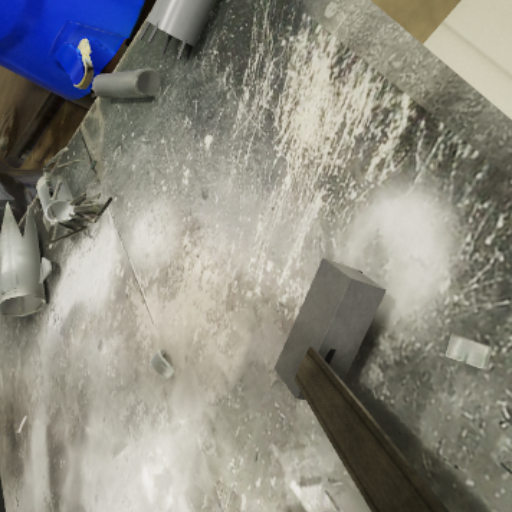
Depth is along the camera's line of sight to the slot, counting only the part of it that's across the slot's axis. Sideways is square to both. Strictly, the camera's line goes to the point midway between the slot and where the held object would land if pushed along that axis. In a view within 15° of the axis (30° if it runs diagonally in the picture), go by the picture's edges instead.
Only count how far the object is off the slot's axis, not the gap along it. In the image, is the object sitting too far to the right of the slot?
No

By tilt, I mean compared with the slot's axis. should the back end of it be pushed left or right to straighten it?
right

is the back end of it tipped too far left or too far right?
left

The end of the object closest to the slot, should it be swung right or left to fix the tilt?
It should be swung left.

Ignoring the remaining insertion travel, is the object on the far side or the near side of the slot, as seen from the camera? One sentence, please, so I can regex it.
It is on the near side.

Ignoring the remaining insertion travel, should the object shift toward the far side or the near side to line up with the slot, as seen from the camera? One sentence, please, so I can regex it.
It should shift toward the far side.

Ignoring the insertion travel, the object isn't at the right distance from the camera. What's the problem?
It's too close to the camera.
